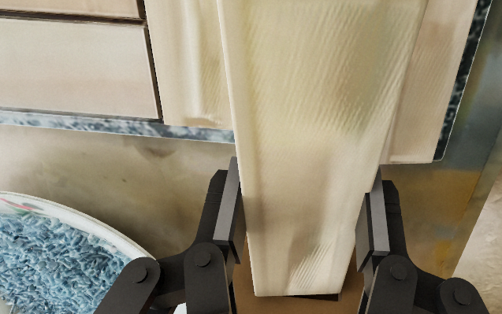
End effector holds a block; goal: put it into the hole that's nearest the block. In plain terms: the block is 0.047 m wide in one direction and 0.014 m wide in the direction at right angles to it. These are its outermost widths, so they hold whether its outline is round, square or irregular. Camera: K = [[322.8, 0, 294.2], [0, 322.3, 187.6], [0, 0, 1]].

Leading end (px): (297, 283)
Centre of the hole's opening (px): (298, 284)
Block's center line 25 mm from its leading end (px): (299, 259)
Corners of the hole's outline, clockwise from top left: (256, 267), (341, 275), (342, 301), (252, 293)
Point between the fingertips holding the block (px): (304, 182)
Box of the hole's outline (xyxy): [252, 267, 342, 301]
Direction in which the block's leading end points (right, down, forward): [-0.03, 0.69, 0.73]
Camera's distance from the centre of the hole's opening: 18.7 cm
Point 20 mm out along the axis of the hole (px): (299, 265)
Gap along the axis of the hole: 0.02 cm
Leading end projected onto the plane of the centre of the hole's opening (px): (297, 283)

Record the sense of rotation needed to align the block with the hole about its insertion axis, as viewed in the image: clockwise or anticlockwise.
clockwise

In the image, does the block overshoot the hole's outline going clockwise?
No.

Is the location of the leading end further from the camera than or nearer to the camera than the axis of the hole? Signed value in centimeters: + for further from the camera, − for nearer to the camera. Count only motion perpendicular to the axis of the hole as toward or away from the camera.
0.03

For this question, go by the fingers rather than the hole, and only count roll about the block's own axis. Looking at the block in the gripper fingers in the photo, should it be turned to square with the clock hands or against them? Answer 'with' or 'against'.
with

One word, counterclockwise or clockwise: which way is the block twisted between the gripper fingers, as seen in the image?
counterclockwise

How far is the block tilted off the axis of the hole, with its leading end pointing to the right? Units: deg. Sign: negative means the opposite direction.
0
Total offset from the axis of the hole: 0.05 cm
